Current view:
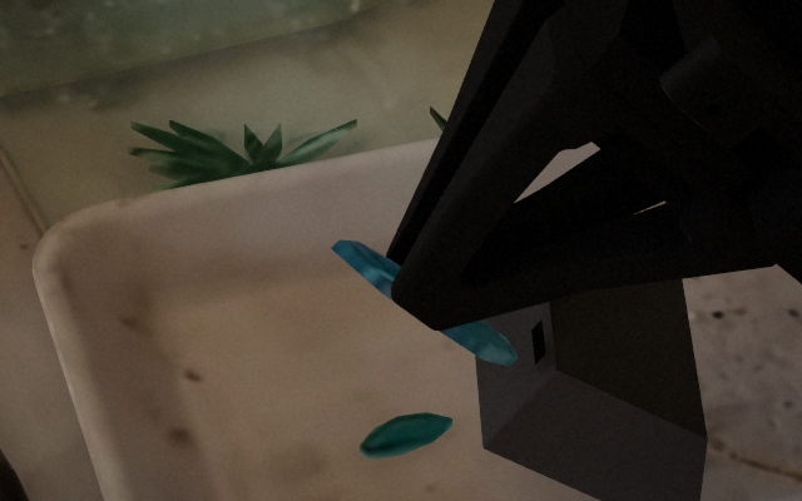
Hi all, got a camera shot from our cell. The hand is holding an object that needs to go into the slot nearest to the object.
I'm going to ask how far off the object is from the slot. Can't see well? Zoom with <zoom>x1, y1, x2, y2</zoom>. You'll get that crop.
<zoom>380, 300, 570, 490</zoom>
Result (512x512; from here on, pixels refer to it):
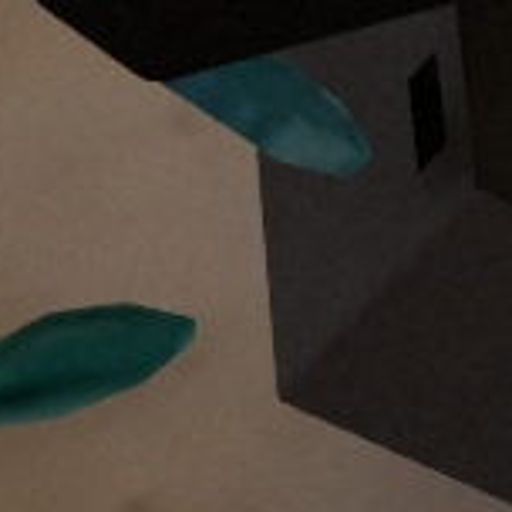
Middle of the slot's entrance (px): (426, 111)
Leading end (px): (360, 159)
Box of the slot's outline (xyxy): [407, 49, 446, 174]
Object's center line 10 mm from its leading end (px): (268, 99)
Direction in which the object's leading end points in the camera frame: [0.73, 0.49, 0.47]
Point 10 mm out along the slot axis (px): (325, 64)
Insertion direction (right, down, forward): [0.83, 0.39, 0.40]
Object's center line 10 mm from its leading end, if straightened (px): (256, 111)
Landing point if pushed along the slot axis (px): (424, 189)

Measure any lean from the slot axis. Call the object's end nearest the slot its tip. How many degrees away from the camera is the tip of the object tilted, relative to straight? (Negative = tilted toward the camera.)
5°

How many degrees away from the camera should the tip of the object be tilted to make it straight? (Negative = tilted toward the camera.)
-5°

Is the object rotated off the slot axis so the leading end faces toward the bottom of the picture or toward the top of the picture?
Down

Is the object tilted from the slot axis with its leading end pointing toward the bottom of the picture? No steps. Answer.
Yes

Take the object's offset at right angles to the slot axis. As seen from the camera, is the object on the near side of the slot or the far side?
near
